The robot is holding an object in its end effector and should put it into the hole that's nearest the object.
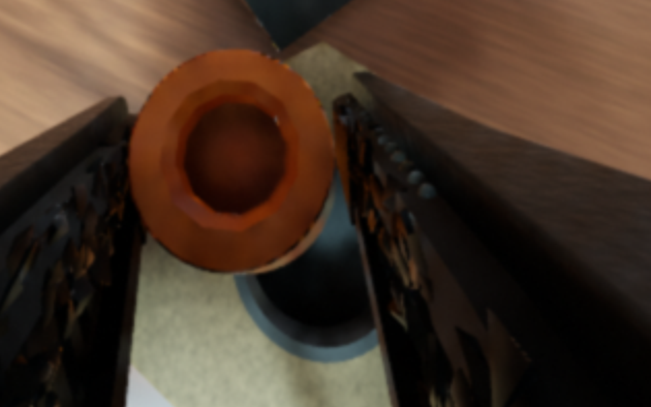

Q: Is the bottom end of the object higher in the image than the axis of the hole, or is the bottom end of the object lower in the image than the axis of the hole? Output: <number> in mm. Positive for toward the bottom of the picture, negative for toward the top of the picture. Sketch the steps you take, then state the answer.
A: Leading end at [248, 167], hole at [320, 246]
Gap along the axis ≈ 21.3 mm
Pushed straight in, it lands at [257, 174]
Its miss has a component of 72.6 px toward the top of the picture
Scale that way ≈ 5.66 px/mm
Offset = 72.6 / 5.66 = 12.8 mm
Answer: -12.8
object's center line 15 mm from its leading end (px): [239, 159]
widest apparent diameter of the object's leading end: 195 px
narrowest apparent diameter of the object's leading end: 175 px
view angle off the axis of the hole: 4 degrees
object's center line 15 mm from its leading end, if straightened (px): [238, 161]
